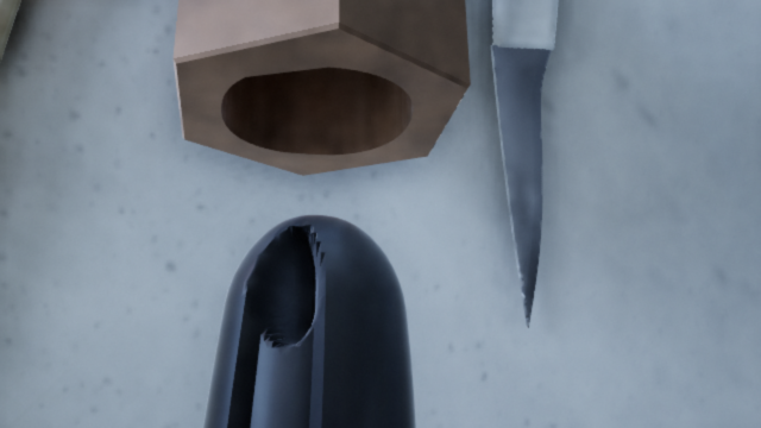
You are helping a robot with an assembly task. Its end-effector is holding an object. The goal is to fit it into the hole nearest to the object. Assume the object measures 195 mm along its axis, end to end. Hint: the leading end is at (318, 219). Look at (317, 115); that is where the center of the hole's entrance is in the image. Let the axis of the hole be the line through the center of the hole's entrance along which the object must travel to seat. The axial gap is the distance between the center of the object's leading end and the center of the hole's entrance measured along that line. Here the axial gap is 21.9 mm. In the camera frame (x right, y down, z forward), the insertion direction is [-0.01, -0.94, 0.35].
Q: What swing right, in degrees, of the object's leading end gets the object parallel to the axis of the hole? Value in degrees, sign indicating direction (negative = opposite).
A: -1.3
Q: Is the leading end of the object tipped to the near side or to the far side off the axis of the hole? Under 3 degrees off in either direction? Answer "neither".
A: neither
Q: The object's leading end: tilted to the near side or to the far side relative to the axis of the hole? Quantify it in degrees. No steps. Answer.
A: 1.6 degrees to the near side
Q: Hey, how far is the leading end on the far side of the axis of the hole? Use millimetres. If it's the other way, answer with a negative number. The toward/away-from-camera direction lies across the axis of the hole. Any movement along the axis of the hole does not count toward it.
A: -13
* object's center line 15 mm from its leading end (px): (313, 335)
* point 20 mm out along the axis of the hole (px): (315, 238)
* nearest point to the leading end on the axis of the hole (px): (315, 250)
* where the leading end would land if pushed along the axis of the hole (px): (320, 70)
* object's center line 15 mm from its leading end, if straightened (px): (316, 335)
